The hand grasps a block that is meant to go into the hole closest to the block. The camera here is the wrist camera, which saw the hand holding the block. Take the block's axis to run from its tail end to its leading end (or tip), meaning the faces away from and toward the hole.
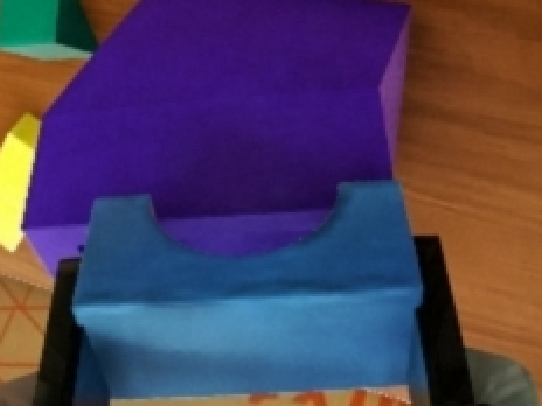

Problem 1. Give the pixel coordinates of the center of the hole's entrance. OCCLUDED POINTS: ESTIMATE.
(213, 270)
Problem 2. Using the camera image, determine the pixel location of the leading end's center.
(251, 239)
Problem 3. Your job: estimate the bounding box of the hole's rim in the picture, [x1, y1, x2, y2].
[76, 227, 339, 305]
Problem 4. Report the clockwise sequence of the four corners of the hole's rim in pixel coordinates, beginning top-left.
(76, 245), (339, 227), (339, 291), (109, 305)
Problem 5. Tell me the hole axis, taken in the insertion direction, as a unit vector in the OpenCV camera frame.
[-0.03, -0.86, 0.51]
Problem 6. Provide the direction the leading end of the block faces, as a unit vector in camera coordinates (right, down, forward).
[-0.02, -0.73, 0.68]
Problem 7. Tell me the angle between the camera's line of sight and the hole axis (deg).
59.6°
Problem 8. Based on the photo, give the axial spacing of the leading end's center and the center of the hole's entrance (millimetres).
10 mm
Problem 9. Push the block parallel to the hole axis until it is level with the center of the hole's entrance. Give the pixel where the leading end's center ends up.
(250, 201)
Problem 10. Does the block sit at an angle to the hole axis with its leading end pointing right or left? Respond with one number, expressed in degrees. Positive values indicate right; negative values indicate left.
1.2
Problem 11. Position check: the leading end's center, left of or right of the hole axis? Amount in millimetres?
right, 8 mm
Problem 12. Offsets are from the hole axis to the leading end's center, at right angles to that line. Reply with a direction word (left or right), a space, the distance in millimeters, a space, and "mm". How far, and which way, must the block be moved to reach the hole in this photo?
left 8 mm
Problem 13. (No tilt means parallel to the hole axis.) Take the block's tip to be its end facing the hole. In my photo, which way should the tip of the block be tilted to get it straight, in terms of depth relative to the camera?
Toward the camera
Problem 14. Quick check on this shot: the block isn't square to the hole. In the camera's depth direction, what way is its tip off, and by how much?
Away from the camera, 12.7°
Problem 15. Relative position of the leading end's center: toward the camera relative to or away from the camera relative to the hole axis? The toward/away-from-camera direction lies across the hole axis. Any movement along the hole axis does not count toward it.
toward
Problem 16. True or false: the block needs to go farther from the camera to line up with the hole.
True
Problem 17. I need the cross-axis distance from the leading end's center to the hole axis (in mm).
30 mm
